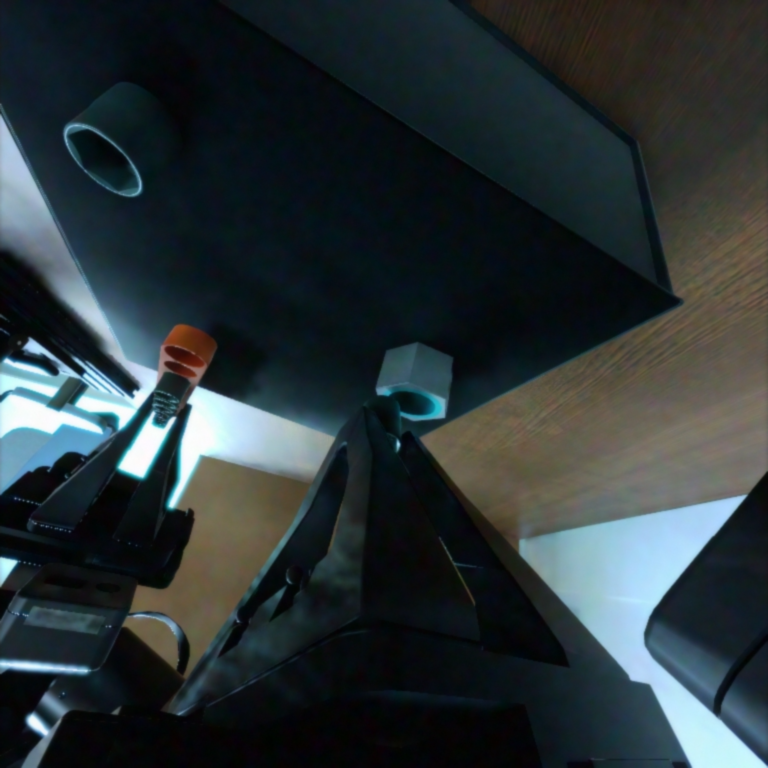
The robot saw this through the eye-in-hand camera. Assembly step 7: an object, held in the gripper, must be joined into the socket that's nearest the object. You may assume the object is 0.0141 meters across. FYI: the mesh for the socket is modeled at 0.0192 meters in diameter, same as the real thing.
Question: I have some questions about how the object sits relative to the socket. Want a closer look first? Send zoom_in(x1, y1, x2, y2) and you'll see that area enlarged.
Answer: zoom_in(290, 290, 480, 480)
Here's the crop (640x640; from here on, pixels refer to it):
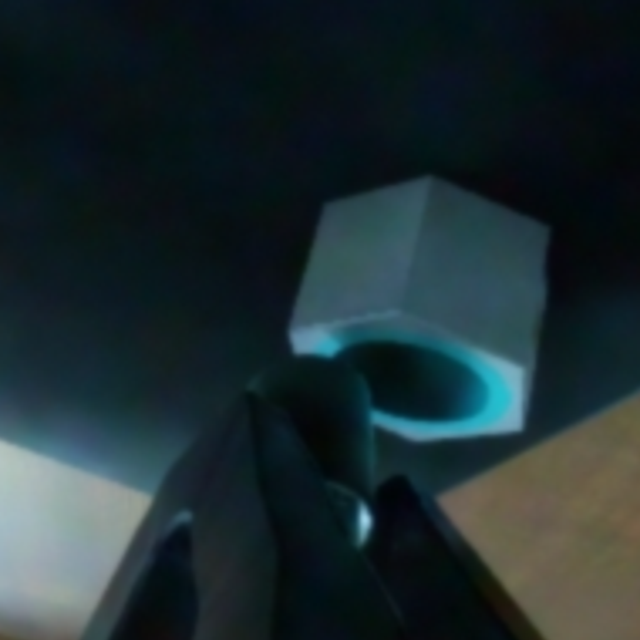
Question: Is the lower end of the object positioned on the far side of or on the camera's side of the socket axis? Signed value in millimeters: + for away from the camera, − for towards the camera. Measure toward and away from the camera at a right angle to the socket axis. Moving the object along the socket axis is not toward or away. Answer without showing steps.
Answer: -3
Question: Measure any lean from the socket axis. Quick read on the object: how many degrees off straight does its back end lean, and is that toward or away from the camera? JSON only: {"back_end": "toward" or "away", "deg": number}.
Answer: {"back_end": "toward", "deg": 25.6}
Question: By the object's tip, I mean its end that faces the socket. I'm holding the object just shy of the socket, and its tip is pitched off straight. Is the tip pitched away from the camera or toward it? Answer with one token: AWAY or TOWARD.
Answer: AWAY
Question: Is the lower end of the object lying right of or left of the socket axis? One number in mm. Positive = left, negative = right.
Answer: +11
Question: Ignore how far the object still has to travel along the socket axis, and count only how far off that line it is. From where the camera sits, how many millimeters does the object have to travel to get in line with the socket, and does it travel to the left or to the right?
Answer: 11 mm, to the right
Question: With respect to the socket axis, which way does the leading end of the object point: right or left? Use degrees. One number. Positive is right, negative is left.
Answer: -11.6
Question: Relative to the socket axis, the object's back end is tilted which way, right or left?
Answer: right
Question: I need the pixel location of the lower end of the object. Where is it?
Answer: (307, 400)
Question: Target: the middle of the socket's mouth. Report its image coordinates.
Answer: (408, 384)
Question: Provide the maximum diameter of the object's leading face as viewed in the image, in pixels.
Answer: 126 px
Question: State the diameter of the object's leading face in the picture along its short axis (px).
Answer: 96 px
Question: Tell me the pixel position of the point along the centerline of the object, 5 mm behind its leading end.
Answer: (308, 430)
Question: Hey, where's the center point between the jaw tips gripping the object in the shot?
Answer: (295, 486)
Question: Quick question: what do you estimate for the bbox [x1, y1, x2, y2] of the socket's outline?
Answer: [328, 340, 490, 423]
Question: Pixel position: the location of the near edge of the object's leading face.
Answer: (311, 350)
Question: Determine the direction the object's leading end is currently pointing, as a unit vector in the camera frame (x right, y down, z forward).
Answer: [-0.02, -0.59, 0.81]
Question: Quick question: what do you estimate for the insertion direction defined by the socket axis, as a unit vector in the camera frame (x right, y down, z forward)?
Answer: [0.23, -0.84, 0.48]
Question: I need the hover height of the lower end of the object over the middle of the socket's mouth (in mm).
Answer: 7 mm
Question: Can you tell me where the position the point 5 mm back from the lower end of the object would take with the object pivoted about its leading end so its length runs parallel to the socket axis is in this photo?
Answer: (296, 440)
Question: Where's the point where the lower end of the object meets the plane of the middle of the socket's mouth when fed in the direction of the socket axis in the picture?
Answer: (320, 349)
